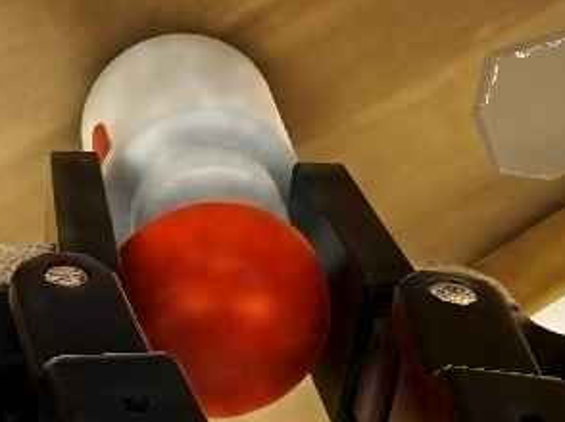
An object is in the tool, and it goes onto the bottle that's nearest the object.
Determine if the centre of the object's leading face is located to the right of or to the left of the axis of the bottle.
left
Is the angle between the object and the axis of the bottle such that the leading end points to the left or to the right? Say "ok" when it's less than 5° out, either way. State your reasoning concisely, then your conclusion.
Leading end at (209, 300)
10 mm back along its center line: (222, 340)
If it were straight, that would be at (220, 337)
The difference has a component of 1.9 px to the right
At about 8.14 px/mm, that's 1.9 / 8.14 = 0.2 mm
Its tail end leans asin(0.2 / 10) = 1° that way, so its leading end points to the left
Final answer: ok
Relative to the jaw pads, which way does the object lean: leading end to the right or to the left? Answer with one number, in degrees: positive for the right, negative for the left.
0
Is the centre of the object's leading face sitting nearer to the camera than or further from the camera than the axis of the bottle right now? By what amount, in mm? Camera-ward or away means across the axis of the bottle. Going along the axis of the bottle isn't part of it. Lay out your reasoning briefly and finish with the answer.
Leading end at (209, 300), bottle at (212, 240)
Gap along the axis ≈ 11.8 mm
Pushed straight on, it lands at (199, 262)
Its miss has a component of 18.0 px further from the camera
Scale that way ≈ 6.36 px/mm
Offset = 18.0 / 6.36 = 2.8 mm
Final answer: further, 2.8 mm
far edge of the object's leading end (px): (236, 389)
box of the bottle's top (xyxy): [133, 167, 292, 309]
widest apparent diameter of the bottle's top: 161 px
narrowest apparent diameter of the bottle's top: 141 px
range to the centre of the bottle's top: 16.3 cm
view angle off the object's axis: 32°
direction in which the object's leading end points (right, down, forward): [0.01, -0.45, 0.89]
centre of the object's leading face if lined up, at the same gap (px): (224, 277)
